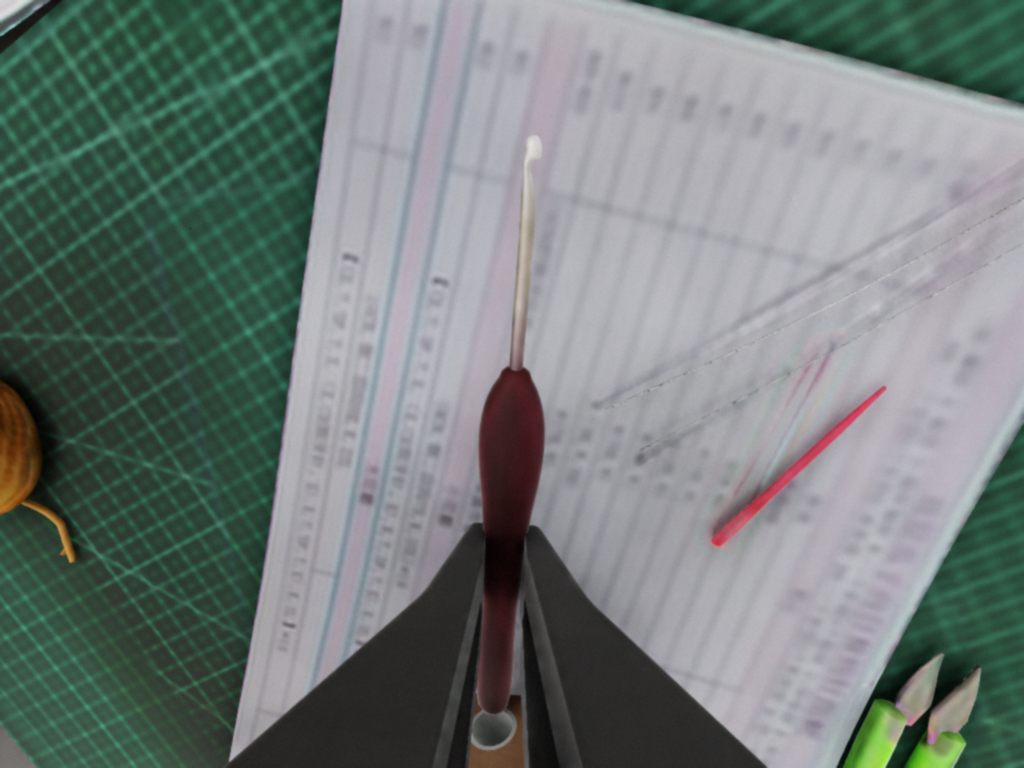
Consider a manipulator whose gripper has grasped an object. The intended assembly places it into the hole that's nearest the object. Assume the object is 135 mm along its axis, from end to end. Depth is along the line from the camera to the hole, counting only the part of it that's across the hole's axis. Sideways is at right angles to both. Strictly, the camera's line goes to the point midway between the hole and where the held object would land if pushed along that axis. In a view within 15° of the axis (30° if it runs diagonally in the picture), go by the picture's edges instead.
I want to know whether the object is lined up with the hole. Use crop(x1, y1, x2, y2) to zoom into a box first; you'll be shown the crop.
crop(400, 628, 540, 768)
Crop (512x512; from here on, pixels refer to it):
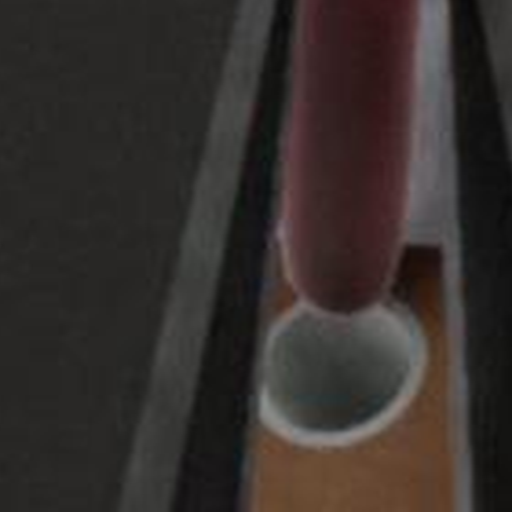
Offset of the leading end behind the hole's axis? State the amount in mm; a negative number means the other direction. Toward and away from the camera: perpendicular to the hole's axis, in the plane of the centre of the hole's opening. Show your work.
Leading end at [338, 287], hole at [337, 364]
Gap along the axis ≈ 0.9 mm
Pushed straight in, it lands at [342, 294]
Its miss has a component of 54.0 px away from the viewer
Scale that way ≈ 13.38 px/mm
Offset = 54.0 / 13.38 = 4.0 mm
Answer: 4.0
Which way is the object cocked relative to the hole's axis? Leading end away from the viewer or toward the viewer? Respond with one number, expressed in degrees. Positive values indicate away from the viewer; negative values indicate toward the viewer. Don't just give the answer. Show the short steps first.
Leading end at [338, 287]
20 mm back along its center line: [350, 117]
If it were straight, that would be at [250, 118]
The difference has a component of 46.2 px toward the viewer
At about 12.91 px/mm, that's 46.2 / 12.91 = 3.6 mm
Its tail end leans asin(3.6 / 20) = 10° that way, so its leading end points away from the viewer
Answer: 10
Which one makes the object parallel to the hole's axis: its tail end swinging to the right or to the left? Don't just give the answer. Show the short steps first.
Leading end at [338, 287]
20 mm back along its center line: [350, 117]
If it were straight, that would be at [250, 118]
The difference has a component of 88.6 px to the right
At about 15.95 px/mm, that's 88.6 / 15.95 = 5.6 mm
Its tail end leans asin(5.6 / 20) = 16° that way, so its leading end points to the left
Answer: Left
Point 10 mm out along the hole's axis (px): [294, 283]
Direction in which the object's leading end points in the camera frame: [-0.06, 0.86, 0.50]
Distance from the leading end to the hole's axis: 4.7 mm
